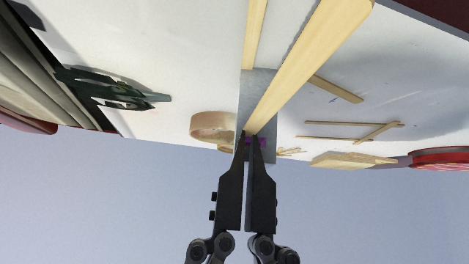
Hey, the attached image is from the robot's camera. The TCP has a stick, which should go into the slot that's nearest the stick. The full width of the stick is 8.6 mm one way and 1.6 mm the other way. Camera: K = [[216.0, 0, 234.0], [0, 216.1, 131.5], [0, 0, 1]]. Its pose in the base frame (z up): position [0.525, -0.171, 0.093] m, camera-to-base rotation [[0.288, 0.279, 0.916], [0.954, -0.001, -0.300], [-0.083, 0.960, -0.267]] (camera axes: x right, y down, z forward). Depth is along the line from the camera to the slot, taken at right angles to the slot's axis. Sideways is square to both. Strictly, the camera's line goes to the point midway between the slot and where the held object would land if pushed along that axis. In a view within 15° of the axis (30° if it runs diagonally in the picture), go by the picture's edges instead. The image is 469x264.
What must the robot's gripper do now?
Swing the stick's back end 4° to the left, pivoting on its leading end. Twist it 22° anticlockwise, as seen from its back end. Move the stick 7.0 mm to the right. Then push it straight in.

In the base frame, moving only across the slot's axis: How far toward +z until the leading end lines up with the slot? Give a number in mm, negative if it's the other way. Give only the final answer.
3.4

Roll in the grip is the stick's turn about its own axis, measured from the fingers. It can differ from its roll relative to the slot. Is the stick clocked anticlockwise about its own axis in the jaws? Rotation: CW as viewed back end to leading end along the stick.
no

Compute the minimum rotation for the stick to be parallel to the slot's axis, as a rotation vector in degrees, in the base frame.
[-1, -2, 4]
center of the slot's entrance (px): (254, 141)
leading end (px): (247, 134)
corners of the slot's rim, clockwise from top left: (245, 136), (264, 138), (264, 146), (245, 145)
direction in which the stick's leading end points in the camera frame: [-0.11, 0.22, 0.97]
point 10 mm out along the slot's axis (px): (256, 138)
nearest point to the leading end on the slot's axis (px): (255, 139)
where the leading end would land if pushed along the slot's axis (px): (246, 135)
